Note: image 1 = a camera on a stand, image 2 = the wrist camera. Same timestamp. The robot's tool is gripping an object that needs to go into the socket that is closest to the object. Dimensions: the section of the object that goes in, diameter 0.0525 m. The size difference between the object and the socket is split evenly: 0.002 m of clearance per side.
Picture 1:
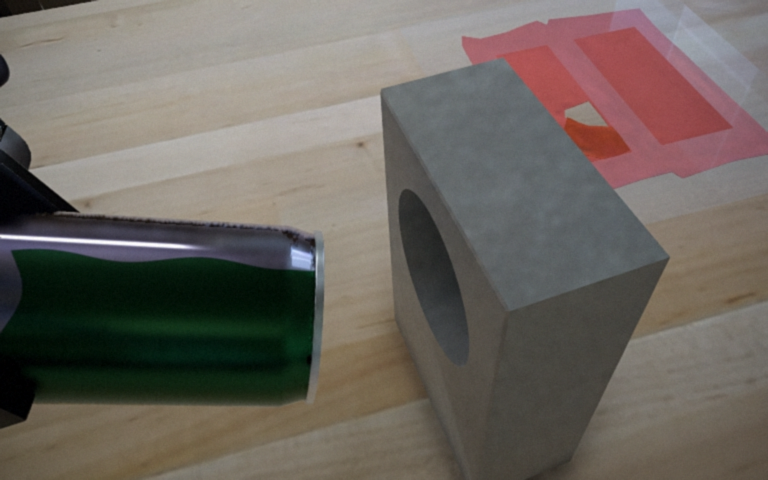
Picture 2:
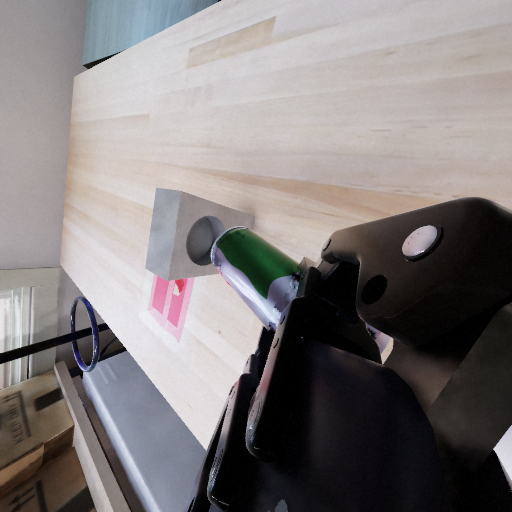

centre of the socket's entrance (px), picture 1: (430, 277)
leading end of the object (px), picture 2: (233, 249)
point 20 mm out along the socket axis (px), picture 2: (221, 245)
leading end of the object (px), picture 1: (316, 316)
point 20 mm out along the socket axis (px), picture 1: (368, 297)
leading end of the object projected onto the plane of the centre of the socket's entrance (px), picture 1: (431, 279)
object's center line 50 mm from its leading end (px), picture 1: (139, 309)
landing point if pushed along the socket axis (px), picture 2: (208, 241)
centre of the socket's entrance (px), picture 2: (208, 241)

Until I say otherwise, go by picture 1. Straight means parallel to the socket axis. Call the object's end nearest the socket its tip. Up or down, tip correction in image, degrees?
Up 20°

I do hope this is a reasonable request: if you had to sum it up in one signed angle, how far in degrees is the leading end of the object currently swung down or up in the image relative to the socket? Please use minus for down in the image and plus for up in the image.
-20°
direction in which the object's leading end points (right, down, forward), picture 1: [0.98, 0.06, 0.17]
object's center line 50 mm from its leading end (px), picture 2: (265, 278)
